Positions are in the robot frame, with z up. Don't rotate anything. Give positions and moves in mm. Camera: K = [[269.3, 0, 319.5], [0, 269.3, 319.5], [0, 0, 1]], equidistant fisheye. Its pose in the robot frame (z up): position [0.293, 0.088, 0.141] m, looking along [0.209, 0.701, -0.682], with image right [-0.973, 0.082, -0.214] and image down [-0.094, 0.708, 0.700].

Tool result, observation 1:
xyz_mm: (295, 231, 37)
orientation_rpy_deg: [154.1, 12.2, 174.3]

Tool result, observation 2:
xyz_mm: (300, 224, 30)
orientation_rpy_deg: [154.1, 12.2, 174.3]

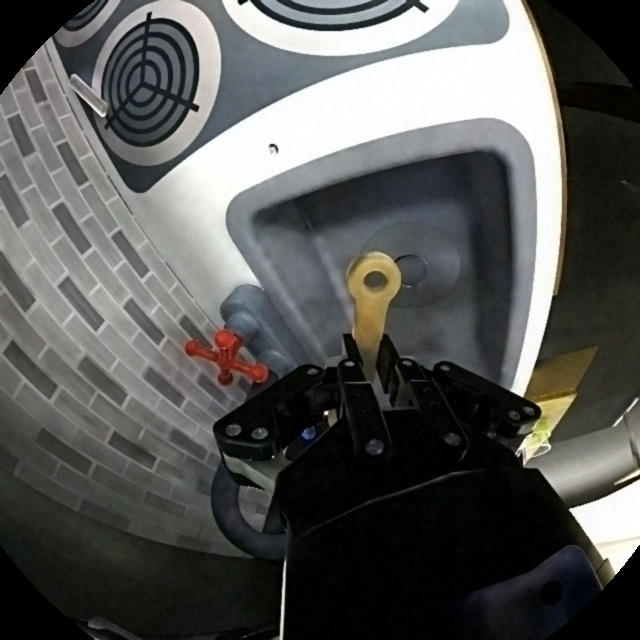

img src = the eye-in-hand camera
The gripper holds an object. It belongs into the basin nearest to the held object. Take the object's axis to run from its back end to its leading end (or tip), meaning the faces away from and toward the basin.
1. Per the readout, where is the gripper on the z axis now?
30
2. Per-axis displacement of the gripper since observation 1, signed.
(5, -7, -7)
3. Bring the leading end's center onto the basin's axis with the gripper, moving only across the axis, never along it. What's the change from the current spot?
(-29, -12, 0)
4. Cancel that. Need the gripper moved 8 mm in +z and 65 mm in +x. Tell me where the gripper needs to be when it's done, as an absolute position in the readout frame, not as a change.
(365, 224, 38)
